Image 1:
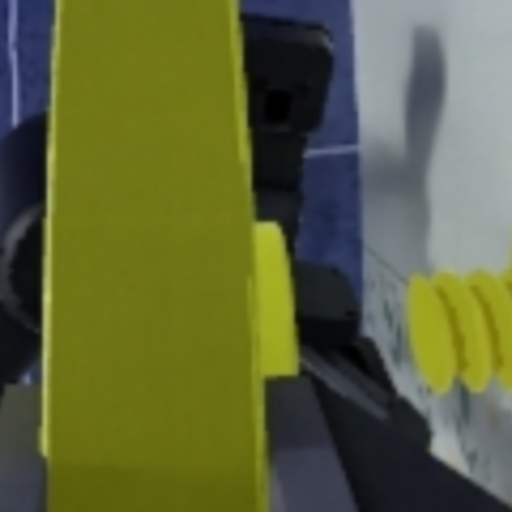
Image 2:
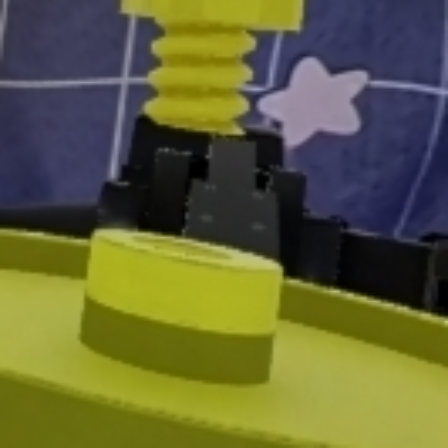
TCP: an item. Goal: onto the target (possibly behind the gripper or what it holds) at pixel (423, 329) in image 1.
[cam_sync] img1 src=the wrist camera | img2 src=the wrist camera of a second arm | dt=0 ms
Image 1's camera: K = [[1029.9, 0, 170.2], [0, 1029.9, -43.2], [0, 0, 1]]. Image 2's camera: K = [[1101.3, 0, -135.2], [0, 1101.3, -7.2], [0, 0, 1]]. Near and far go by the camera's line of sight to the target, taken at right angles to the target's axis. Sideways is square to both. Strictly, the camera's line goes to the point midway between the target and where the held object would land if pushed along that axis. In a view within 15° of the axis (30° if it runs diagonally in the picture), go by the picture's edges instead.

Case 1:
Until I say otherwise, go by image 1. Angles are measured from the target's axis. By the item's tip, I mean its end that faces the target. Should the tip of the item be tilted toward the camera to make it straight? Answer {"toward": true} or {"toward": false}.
{"toward": false}
